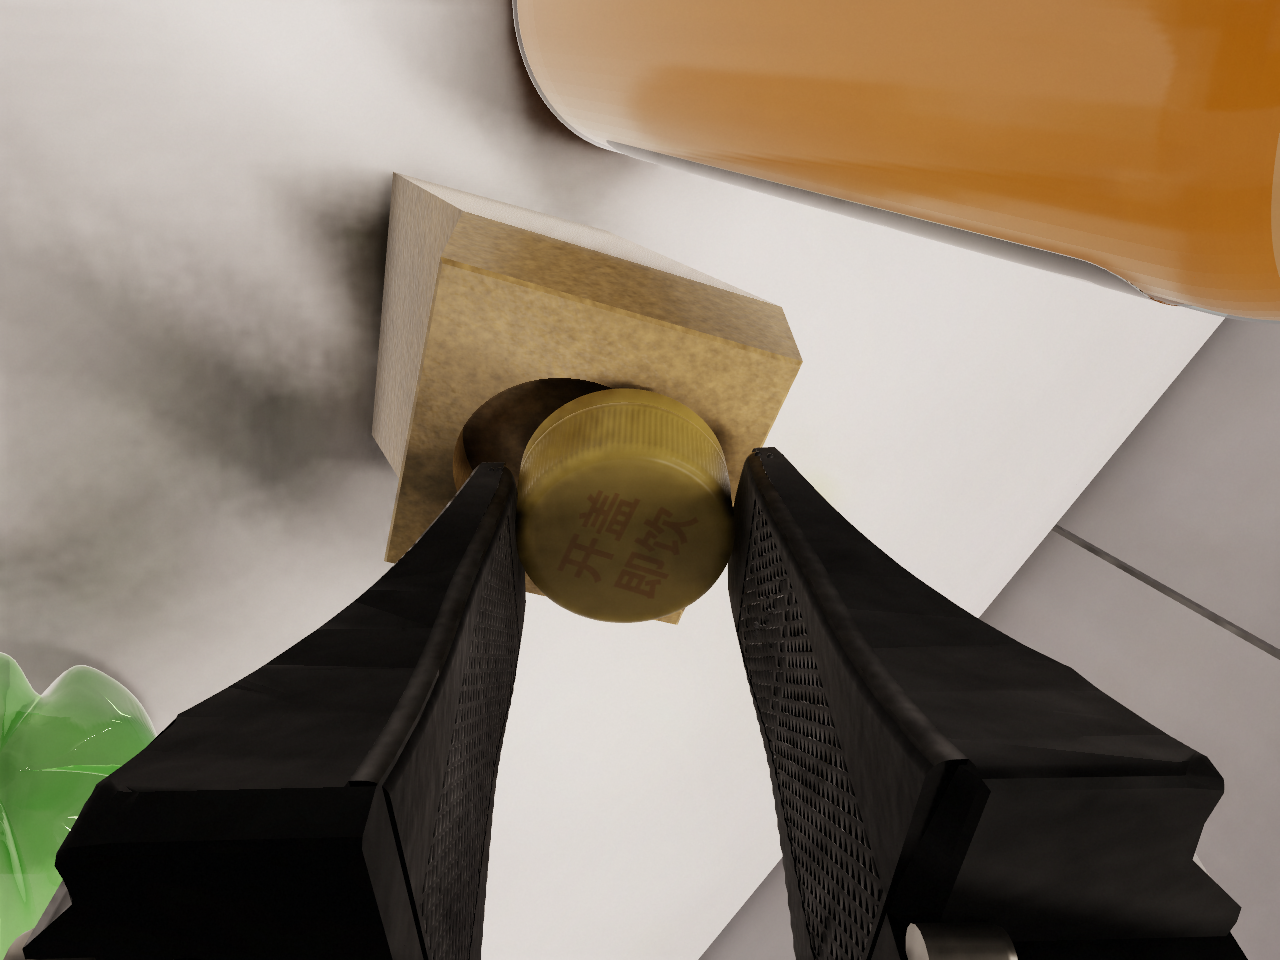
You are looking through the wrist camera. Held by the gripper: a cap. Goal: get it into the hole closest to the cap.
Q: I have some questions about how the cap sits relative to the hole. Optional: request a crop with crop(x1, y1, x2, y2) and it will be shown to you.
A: crop(260, 140, 840, 720)
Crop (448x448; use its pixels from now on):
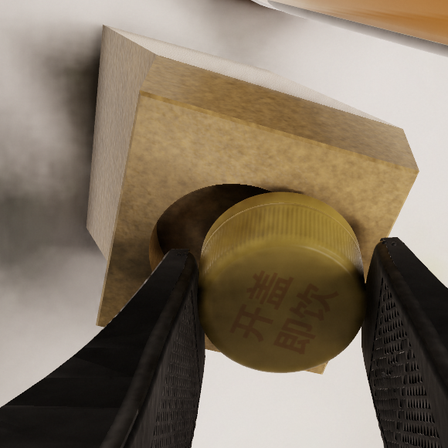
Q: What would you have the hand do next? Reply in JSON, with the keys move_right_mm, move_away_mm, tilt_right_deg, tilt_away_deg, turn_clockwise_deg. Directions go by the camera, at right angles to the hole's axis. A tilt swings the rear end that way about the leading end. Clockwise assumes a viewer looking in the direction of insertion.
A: {"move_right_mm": -9.1, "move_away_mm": 2.6, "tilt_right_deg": -1, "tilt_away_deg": 2, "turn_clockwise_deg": 0}
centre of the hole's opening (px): (235, 259)
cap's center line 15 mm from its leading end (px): (282, 308)
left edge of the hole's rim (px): (148, 255)
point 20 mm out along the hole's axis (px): (229, 324)
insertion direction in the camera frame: [-0.02, -0.58, 0.82]
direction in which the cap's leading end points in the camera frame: [-0.03, -0.55, 0.84]
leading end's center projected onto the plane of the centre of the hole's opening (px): (280, 251)
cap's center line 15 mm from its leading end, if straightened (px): (281, 310)
